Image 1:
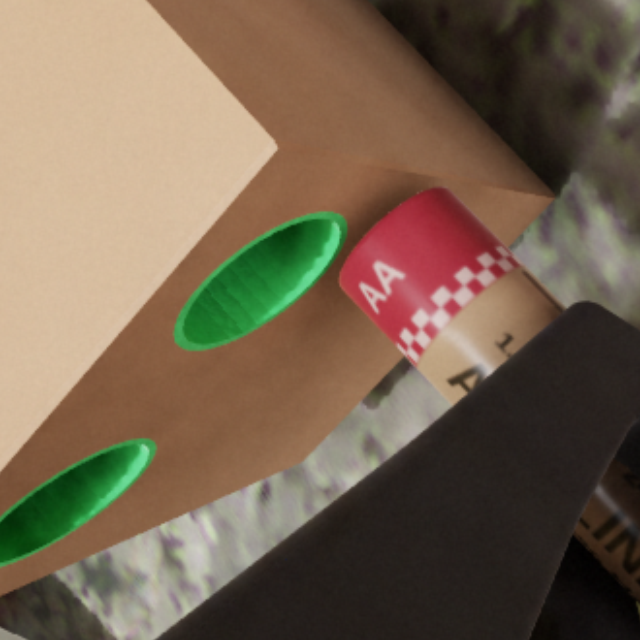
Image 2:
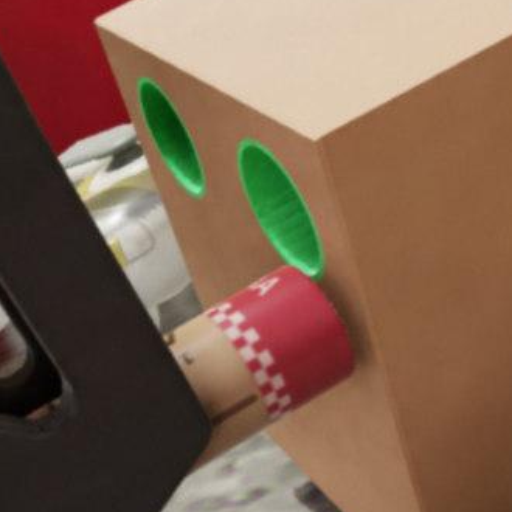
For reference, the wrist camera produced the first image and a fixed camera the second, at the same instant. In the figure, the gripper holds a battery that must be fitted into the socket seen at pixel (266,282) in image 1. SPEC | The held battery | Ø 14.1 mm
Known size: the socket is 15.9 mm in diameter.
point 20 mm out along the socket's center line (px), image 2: (122, 296)
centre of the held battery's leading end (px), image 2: (328, 315)
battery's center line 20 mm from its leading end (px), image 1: (528, 375)
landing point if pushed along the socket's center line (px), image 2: (338, 309)

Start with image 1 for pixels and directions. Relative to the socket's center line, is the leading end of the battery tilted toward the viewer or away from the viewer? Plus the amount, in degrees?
1° toward
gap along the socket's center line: 1.4 mm
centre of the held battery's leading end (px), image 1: (387, 228)
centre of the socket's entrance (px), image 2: (279, 211)
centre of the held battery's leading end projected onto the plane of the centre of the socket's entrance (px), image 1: (378, 218)

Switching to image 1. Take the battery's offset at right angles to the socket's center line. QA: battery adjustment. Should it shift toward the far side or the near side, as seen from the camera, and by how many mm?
Near side, 5.4 mm

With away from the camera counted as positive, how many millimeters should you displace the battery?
-5.4 mm

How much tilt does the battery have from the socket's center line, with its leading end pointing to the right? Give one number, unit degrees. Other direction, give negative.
-1
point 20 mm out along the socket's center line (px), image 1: (414, 449)
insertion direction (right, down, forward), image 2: [0.87, -0.48, 0.12]
